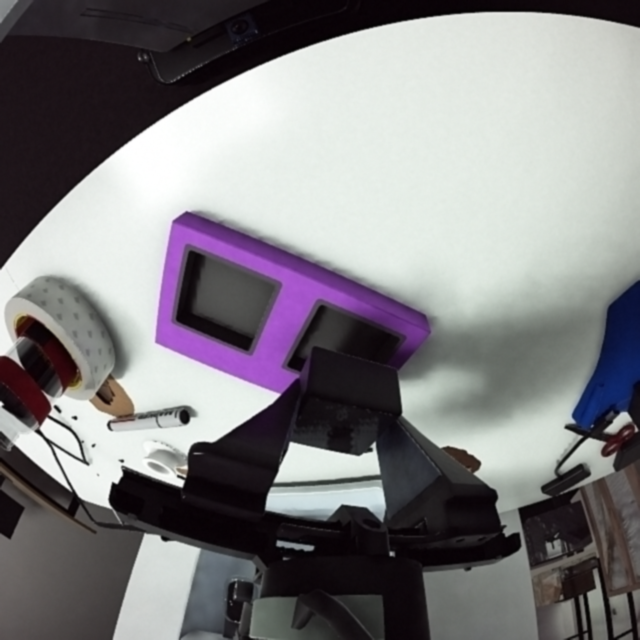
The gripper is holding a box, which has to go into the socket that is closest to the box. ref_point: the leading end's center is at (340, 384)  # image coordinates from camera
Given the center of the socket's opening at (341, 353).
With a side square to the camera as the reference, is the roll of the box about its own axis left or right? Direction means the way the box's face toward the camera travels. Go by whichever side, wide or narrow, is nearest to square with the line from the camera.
Right
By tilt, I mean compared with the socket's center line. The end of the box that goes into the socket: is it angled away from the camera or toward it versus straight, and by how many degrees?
Toward the camera, 4°
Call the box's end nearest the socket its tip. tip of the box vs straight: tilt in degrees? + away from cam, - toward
-4°
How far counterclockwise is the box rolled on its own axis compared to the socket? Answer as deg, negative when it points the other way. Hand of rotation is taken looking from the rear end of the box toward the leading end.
6
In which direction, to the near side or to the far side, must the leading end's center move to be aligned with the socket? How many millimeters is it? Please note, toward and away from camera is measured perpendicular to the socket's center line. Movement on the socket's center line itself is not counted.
Near side, 8 mm
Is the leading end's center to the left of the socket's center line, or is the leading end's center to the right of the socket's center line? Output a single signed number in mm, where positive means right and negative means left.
0
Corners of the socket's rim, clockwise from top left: (320, 303), (401, 338), (357, 392), (286, 366)
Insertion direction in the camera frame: [0.08, -0.59, 0.81]
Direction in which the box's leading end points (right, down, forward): [0.08, -0.64, 0.77]
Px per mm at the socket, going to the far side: 1.3
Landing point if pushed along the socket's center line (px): (341, 363)
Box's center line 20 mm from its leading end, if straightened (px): (338, 412)
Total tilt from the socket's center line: 4°
